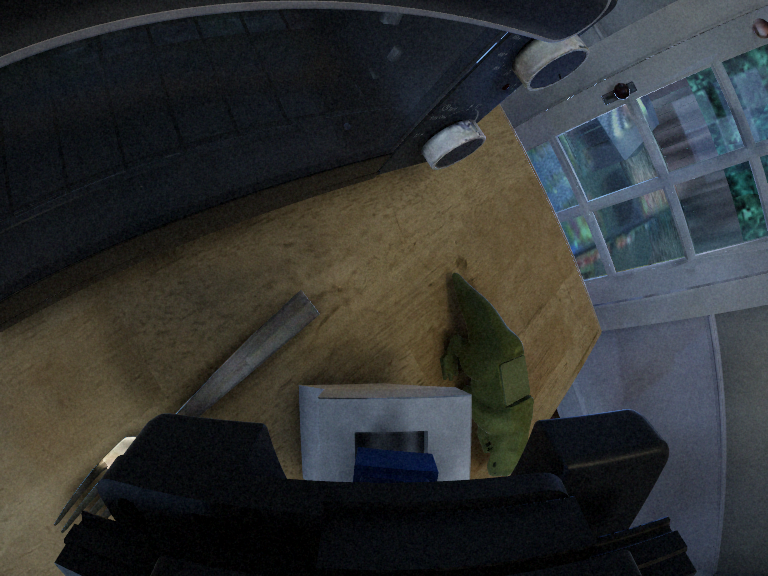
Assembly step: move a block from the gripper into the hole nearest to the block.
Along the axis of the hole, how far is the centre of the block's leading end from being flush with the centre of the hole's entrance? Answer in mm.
7.5 mm
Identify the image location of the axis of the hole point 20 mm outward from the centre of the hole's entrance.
[395, 481]
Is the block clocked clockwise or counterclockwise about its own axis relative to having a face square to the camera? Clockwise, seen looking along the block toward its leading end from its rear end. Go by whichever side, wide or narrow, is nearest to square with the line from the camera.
clockwise
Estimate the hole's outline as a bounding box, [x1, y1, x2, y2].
[354, 430, 428, 499]
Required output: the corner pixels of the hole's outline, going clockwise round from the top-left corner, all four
[354, 432], [428, 430], [427, 497], [355, 499]
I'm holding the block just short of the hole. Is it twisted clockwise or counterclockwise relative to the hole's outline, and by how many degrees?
Clockwise, 7 degrees.
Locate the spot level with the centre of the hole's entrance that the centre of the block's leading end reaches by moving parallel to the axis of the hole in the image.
[389, 477]
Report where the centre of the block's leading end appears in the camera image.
[391, 483]
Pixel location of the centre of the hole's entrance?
[391, 466]
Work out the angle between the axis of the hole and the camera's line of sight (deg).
19°
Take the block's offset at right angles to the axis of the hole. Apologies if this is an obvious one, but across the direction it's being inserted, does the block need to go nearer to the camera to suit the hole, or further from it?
nearer
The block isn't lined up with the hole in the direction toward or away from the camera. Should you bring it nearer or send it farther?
Nearer
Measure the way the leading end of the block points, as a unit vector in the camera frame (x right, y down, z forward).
[0.00, 0.05, 1.00]
